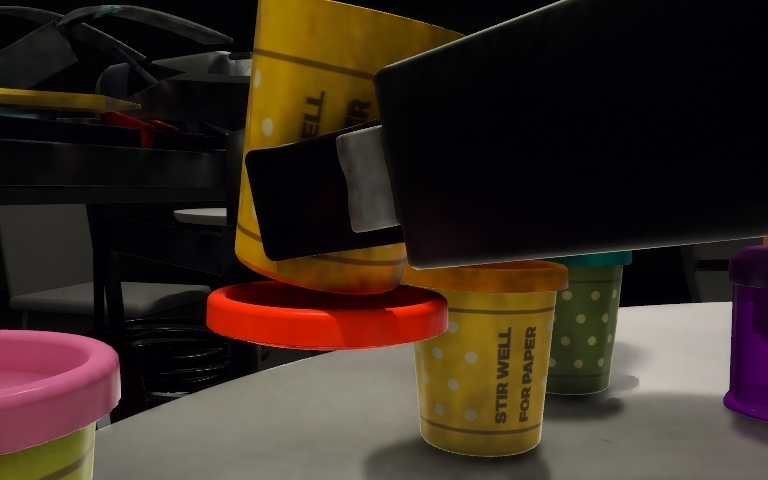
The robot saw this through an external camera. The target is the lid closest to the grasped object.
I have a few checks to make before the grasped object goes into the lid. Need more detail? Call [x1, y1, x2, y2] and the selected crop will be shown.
[190, 0, 640, 450]
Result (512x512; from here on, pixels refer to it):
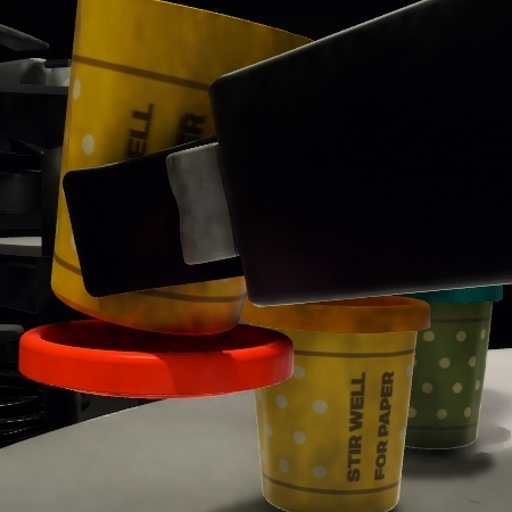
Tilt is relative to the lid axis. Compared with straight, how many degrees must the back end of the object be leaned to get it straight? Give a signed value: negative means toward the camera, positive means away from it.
+8°
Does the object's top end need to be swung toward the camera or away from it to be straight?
The top end needs to be swung away from the camera.
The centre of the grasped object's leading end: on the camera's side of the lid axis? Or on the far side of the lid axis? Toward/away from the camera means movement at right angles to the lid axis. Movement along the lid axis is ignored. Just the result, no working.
far side
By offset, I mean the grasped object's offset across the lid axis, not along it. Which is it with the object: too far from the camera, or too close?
Too far from the camera, 6 mm.
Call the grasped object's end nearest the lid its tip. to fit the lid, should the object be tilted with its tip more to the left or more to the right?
right
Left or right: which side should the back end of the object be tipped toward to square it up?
Left
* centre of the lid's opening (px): (158, 334)
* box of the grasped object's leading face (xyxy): [49, 279, 236, 339]
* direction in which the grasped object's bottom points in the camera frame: [-0.21, 0.96, 0.19]
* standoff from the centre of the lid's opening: 5 mm
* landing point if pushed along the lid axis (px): (144, 330)
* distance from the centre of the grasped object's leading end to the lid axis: 7 mm
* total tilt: 14 degrees
